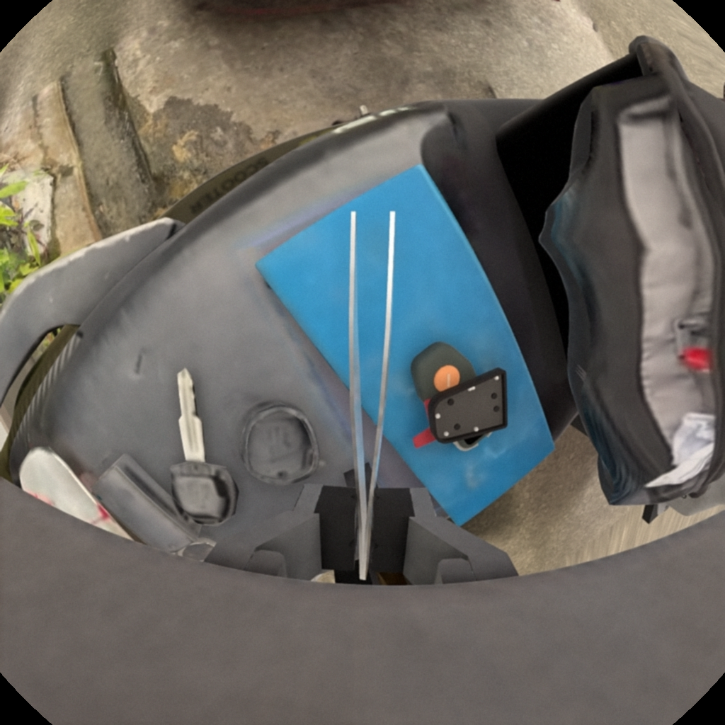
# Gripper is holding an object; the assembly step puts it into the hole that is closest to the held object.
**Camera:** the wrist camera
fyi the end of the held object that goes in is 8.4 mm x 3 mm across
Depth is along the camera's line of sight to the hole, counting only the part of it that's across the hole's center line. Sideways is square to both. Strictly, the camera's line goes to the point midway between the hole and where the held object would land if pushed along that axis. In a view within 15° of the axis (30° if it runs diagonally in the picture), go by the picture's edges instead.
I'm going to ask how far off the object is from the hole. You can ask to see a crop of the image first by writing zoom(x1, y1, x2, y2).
zoom(300, 500, 440, 640)
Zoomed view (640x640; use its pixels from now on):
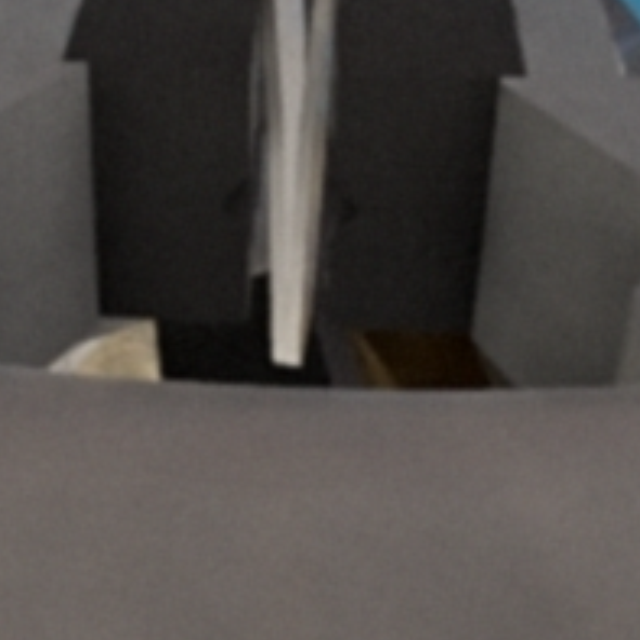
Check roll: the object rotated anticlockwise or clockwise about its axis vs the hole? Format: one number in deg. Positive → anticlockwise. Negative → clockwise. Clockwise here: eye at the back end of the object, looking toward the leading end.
-21
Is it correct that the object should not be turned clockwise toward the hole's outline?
Yes
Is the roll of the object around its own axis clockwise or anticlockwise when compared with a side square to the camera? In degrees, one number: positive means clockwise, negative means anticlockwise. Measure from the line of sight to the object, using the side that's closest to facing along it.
8
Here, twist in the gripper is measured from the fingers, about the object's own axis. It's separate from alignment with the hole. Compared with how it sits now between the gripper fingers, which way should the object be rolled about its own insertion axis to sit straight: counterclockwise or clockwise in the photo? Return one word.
counterclockwise
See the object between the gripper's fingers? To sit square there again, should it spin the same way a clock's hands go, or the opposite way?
It should spin the opposite way to a clock's hands, by 7°.
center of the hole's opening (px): (429, 376)
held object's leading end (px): (293, 338)
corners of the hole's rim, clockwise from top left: (358, 333), (455, 293), (505, 422), (400, 464)
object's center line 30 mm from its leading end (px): (301, 69)
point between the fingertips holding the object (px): (300, 27)
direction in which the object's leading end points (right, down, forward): [-0.01, 0.95, 0.31]
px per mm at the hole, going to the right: 12.7
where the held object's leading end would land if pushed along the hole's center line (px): (341, 398)
